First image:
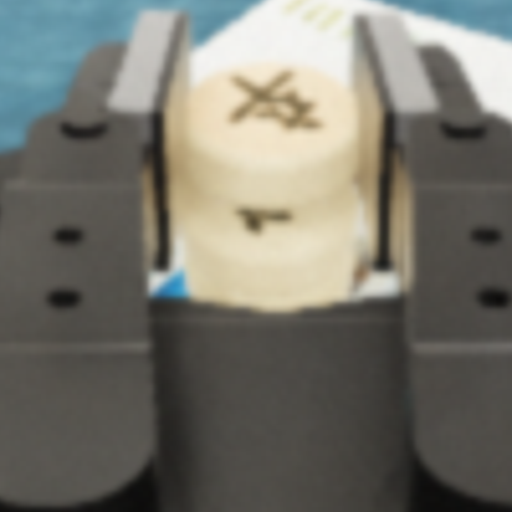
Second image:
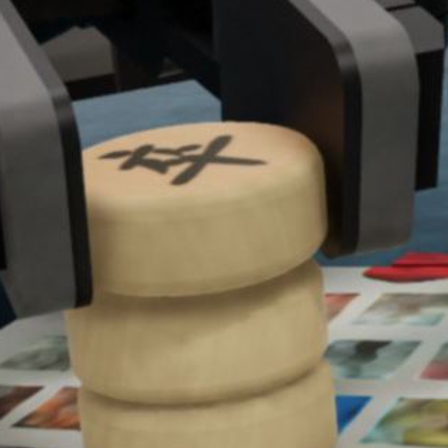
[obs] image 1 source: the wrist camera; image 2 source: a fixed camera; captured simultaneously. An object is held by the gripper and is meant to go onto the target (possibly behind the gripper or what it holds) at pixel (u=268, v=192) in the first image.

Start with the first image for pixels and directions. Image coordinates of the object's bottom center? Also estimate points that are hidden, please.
(271,160)

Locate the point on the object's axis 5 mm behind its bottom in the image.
(271,132)

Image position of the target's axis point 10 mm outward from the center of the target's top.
(267,141)

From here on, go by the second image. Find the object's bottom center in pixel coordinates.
(191,253)

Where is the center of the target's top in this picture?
(188,270)

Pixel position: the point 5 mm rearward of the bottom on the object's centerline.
(186,204)

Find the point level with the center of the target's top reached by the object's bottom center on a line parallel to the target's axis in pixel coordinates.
(194,279)

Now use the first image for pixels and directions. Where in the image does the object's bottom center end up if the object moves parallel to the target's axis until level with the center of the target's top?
(271,173)

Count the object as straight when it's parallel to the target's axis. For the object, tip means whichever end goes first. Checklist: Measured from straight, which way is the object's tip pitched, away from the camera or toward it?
The tip is pitched 6° toward the camera.

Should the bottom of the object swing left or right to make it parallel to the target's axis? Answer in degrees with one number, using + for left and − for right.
-1

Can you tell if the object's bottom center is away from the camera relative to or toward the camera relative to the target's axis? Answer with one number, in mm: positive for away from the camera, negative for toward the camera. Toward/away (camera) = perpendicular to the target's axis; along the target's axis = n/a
3.8

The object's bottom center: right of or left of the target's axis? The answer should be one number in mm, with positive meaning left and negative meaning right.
-0.4
